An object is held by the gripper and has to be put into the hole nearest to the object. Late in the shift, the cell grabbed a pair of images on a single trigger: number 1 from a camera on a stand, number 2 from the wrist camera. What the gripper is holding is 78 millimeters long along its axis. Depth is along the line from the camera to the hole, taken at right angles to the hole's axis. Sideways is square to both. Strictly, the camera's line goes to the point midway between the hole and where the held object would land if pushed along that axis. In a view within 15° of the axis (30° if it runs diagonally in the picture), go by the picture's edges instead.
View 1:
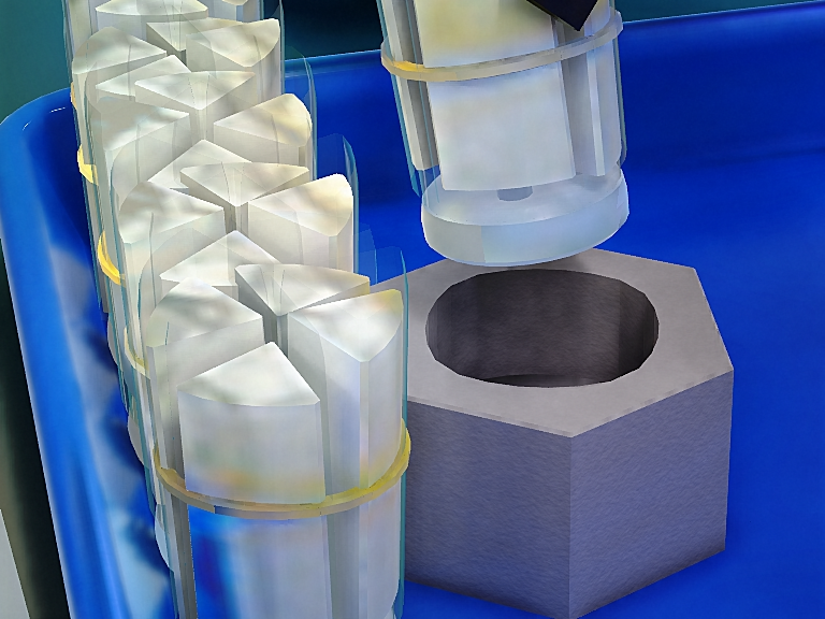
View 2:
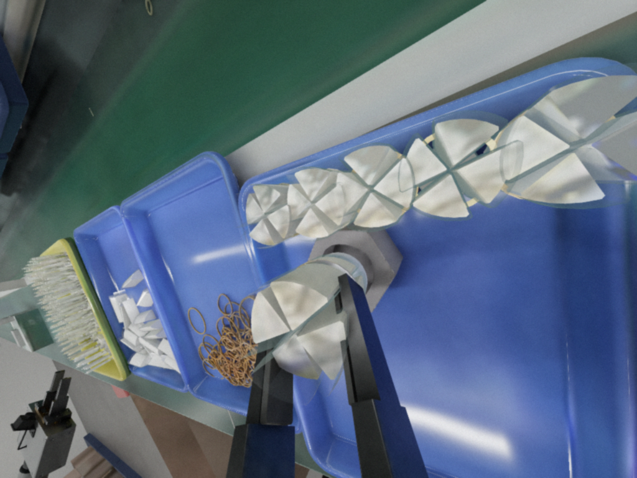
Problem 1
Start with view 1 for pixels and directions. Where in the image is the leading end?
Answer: (527, 228)
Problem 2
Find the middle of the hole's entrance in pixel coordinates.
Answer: (542, 325)
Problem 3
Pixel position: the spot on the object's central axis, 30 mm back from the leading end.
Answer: (505, 68)
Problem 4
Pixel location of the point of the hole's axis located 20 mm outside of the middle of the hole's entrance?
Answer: (542, 228)
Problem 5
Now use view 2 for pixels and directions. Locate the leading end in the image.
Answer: (340, 278)
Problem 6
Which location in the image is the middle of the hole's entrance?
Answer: (345, 271)
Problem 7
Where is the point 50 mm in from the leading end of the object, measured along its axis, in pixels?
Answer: (312, 311)
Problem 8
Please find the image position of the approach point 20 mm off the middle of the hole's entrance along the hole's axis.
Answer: (334, 282)
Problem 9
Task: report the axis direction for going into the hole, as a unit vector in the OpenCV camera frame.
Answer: [0.46, -0.24, 0.85]
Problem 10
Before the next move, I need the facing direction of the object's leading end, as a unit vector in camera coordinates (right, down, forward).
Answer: [0.34, -0.13, 0.93]
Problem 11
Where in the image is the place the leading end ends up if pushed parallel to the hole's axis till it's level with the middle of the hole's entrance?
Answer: (349, 269)
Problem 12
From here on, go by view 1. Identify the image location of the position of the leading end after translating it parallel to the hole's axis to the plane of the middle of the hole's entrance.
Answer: (527, 317)
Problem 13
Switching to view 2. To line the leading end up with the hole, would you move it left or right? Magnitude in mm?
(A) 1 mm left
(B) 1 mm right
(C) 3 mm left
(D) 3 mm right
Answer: A
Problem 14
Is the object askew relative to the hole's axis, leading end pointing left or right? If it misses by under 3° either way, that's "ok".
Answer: ok
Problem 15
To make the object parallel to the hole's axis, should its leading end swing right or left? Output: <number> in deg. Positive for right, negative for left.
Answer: +1
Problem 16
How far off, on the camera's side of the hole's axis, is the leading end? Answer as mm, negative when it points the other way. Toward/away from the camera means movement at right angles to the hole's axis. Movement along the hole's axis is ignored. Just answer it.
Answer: +4
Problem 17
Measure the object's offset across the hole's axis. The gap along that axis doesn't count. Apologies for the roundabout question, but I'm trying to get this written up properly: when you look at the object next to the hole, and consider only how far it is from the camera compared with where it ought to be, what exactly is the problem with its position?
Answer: It's too close to the camera
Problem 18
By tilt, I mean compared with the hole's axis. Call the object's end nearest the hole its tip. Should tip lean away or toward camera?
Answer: toward
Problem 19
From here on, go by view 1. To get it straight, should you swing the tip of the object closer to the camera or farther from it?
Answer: farther
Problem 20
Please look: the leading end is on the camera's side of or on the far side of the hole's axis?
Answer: far side
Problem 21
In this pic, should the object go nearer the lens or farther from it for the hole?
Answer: Nearer
